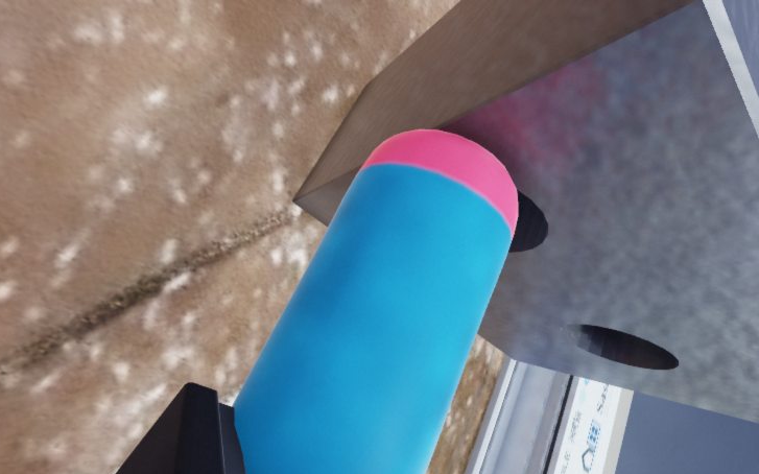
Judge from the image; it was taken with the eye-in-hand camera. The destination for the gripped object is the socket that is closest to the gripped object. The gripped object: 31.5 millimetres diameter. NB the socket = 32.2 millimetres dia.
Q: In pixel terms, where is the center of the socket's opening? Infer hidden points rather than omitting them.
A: [475, 216]

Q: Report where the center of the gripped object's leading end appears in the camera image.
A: [447, 174]

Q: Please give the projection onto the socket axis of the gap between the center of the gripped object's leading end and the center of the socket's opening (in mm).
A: 2.3 mm

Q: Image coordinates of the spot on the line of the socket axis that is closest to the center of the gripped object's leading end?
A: [471, 224]

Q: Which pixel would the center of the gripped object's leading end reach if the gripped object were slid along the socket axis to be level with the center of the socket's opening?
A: [451, 165]

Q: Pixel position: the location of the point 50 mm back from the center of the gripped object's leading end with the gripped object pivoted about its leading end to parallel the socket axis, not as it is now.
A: [327, 422]

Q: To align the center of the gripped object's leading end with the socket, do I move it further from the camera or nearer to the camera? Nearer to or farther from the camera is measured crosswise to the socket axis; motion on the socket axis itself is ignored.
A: further

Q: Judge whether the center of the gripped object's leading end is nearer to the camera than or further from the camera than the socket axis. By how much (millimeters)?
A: nearer, 15.0 mm

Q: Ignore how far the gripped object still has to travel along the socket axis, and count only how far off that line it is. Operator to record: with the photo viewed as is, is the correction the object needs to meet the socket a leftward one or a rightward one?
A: Rightward

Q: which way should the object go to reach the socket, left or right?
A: right
